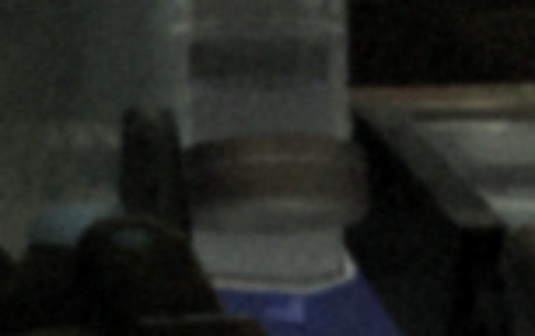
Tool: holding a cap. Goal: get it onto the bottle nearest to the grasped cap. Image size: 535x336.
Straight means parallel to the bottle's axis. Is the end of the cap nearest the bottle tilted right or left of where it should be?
left
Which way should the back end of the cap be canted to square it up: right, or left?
It should be canted left.
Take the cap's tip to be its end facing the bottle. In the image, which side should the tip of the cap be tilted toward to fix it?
Right
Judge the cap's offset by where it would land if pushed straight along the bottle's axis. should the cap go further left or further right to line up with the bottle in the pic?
further left
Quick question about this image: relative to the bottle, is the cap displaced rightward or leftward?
It's displaced rightward.
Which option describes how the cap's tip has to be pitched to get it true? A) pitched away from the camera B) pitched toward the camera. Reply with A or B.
B
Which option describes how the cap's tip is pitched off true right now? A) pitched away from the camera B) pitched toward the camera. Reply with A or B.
A
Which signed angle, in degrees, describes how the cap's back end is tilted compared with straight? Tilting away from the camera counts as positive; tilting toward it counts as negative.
-9°
